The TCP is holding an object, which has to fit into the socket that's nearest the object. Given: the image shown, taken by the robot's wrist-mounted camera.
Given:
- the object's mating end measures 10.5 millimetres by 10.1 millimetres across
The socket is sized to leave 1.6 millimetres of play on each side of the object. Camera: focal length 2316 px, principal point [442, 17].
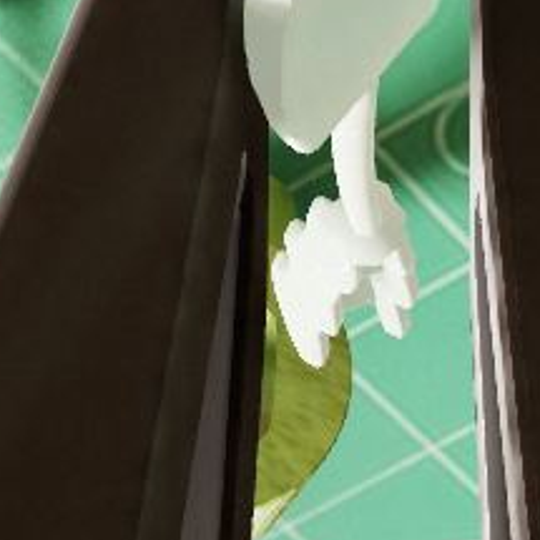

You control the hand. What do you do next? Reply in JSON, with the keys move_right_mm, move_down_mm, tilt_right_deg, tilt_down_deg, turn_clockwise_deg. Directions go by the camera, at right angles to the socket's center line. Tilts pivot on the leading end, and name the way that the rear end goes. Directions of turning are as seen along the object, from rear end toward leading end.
{"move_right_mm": -9.3, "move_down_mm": 1.3, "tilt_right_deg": 1, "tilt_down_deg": -1, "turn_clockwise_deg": 23}
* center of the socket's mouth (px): [207, 370]
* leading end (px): [337, 303]
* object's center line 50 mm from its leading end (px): [416, 154]
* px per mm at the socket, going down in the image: 10.2
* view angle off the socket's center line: 12.2 degrees
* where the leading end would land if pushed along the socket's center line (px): [303, 360]
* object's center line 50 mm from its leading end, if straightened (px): [434, 139]
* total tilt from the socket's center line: 1.9 degrees
